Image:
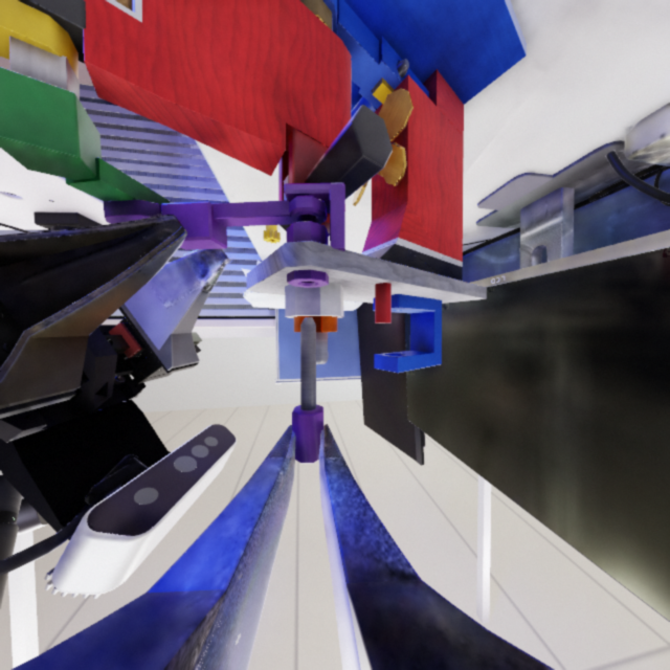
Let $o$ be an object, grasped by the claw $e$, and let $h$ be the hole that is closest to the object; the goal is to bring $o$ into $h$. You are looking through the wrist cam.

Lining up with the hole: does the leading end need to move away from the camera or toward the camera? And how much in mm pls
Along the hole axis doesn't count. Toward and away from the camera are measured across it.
Unclear from this view: somewhere between 4 mm toward and 6 mm away. A closer look or another angle would help.
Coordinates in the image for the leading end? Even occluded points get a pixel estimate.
(308, 317)
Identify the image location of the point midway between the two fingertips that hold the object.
(309, 433)
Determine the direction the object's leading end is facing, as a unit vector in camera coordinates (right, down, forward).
[0.00, -1.00, 0.00]
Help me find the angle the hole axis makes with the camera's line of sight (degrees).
78.3°
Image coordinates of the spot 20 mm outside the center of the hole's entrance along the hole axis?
(308, 326)
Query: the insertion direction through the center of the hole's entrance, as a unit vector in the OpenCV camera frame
[-0.01, -1.00, -0.03]
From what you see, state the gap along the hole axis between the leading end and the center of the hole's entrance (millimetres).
16 mm
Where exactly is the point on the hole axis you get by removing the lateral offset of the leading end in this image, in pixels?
(308, 318)
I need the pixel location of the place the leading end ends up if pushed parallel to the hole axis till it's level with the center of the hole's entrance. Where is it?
(308, 282)
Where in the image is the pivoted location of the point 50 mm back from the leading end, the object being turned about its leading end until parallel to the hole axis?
(309, 425)
